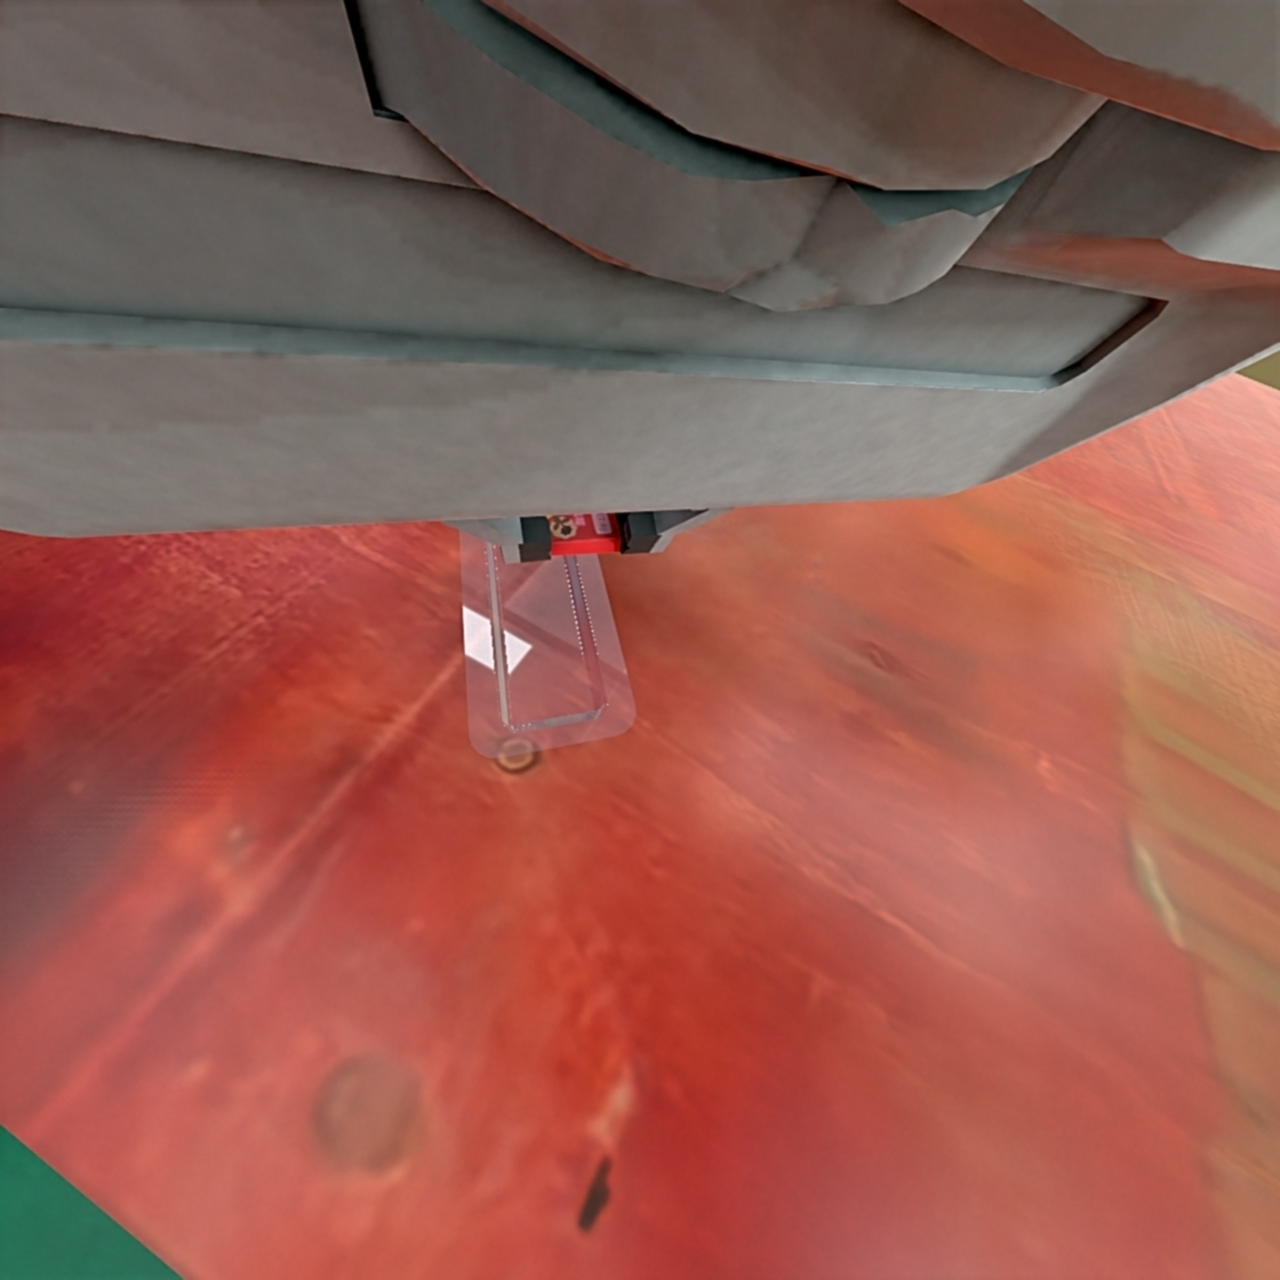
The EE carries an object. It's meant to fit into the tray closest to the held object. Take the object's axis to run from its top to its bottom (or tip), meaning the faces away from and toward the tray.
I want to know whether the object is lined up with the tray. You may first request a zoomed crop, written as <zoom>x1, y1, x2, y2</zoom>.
<zoom>300, 280, 820, 800</zoom>
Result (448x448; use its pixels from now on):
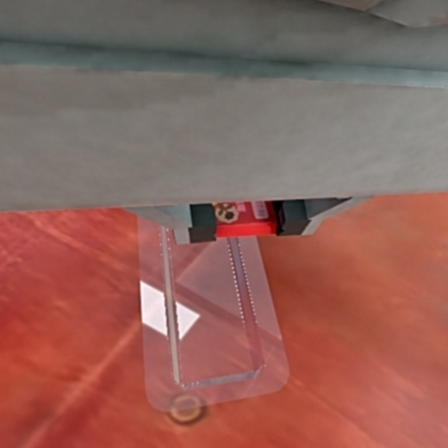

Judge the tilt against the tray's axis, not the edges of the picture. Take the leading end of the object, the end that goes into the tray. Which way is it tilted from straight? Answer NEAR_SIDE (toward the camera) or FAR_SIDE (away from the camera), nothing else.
FAR_SIDE

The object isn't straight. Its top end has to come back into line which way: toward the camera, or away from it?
away

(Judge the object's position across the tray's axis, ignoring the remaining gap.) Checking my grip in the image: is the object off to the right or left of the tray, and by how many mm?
Right, 17 mm

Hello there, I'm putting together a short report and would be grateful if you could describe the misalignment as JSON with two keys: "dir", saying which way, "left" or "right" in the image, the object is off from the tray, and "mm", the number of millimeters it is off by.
{"dir": "right", "mm": 17}

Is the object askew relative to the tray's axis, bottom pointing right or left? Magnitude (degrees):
Left, 0.6°

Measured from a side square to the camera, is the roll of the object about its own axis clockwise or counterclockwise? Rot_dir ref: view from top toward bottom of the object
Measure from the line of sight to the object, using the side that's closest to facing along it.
Counterclockwise

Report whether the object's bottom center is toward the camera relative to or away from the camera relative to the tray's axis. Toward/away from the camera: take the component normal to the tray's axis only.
Away

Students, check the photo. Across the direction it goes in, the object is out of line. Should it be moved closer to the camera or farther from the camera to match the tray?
Closer
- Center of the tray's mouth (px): (199, 233)
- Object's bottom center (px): (243, 219)
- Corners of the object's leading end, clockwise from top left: (207, 203), (270, 201), (278, 235), (212, 239)
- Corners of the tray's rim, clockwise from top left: (152, 138), (214, 139), (265, 369), (174, 385)
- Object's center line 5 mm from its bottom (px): (244, 211)
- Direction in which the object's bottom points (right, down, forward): [-0.20, 0.40, 0.90]
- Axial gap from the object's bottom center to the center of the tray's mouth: 0.005 m
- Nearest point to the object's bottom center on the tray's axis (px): (198, 223)
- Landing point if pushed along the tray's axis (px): (242, 228)
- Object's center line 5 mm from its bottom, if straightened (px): (243, 209)
